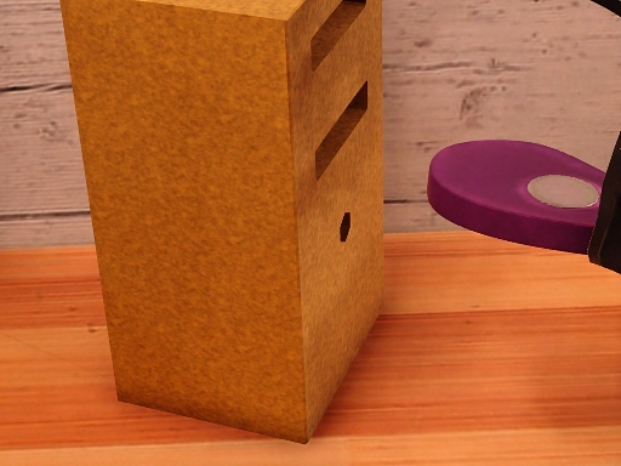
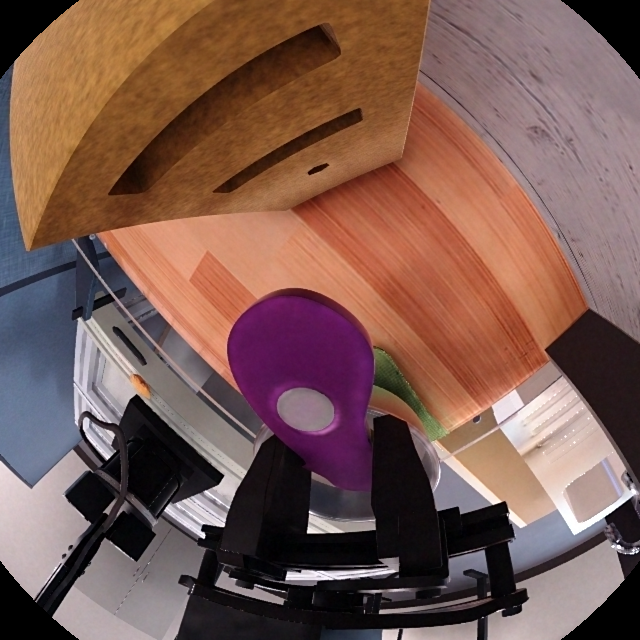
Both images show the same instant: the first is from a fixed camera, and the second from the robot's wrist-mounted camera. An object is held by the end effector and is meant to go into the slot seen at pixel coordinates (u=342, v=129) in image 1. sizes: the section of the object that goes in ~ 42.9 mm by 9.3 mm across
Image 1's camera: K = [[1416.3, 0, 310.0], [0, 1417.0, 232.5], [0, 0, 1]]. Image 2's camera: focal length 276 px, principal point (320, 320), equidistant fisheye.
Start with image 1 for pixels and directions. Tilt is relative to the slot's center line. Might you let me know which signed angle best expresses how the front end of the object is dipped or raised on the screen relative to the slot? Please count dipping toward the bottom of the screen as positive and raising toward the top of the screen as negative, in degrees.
-3°

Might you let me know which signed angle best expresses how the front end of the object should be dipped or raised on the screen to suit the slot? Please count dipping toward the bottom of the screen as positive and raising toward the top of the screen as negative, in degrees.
+3°

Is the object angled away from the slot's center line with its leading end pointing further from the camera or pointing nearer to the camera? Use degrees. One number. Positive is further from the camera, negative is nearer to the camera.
0

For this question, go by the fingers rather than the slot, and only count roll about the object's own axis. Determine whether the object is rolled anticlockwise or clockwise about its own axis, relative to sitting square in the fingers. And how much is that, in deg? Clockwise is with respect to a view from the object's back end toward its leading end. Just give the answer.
clockwise, 3 deg

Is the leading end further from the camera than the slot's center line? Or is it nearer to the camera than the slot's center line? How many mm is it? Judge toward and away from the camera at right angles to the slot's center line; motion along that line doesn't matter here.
nearer, 20 mm

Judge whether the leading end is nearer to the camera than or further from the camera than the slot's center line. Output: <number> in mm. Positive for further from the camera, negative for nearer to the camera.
-20

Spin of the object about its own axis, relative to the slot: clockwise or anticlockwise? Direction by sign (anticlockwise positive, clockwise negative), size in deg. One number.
-6

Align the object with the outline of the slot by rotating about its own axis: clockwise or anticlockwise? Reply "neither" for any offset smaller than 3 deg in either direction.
anticlockwise

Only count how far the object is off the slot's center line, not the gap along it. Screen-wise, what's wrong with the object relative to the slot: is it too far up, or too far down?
It's too far down on the screen.

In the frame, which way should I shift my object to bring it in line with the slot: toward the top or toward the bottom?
top
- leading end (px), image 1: (431, 170)
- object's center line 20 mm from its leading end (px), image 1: (504, 185)
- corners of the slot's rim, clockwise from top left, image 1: (367, 78), (367, 109), (316, 183), (314, 151)
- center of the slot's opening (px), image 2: (284, 152)
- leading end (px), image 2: (265, 296)
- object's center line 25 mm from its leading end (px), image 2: (304, 371)
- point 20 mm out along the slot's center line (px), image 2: (317, 218)
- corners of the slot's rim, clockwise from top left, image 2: (210, 192), (360, 106), (364, 120), (229, 193)
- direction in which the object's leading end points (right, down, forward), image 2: [-0.40, -0.87, -0.30]
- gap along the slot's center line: 33 mm
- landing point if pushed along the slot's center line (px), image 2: (215, 190)
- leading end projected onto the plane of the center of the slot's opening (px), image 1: (316, 151)

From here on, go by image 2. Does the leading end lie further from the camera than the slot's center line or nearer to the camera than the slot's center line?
further

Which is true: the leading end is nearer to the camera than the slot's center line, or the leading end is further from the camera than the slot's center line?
further

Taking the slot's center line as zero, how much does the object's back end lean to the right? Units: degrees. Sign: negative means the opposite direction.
-1

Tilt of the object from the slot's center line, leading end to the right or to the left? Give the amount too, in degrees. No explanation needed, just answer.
right, 1 deg

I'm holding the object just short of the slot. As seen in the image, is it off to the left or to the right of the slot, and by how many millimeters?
To the left, 21 mm

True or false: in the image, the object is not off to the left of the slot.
False
